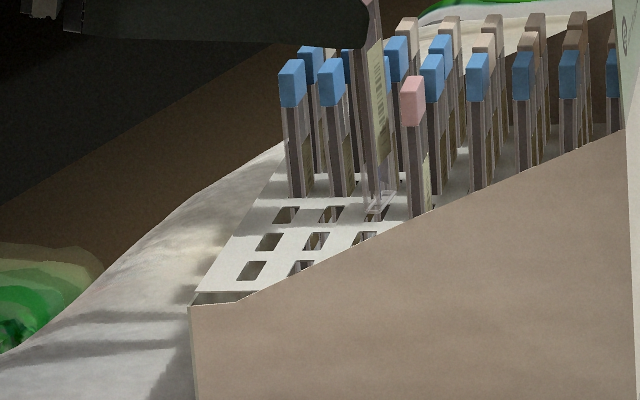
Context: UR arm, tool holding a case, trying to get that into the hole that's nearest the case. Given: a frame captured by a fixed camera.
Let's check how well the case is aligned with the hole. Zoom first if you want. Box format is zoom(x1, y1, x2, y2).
zoom(240, 0, 550, 310)
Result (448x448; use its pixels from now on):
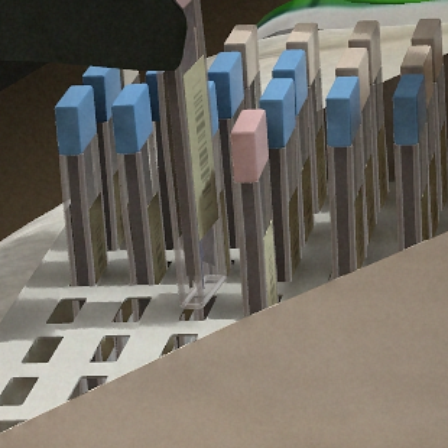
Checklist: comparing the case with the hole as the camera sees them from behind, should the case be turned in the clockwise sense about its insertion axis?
No
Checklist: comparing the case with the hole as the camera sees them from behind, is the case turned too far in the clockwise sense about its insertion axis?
Yes
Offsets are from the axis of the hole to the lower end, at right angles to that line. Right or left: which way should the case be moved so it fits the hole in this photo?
left
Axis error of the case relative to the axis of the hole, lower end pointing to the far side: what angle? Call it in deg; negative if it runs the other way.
3
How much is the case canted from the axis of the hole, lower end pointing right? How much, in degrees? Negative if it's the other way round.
1
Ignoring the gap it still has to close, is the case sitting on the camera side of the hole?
Yes
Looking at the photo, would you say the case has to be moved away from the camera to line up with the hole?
Yes
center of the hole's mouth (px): (197, 308)
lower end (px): (204, 294)
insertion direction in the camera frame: [0.08, 0.95, 0.29]
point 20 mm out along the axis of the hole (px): (191, 216)
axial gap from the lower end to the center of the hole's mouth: 3.6 mm
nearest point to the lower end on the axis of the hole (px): (196, 292)
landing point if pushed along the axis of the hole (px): (205, 310)
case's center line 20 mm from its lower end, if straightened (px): (197, 201)
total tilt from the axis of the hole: 3°
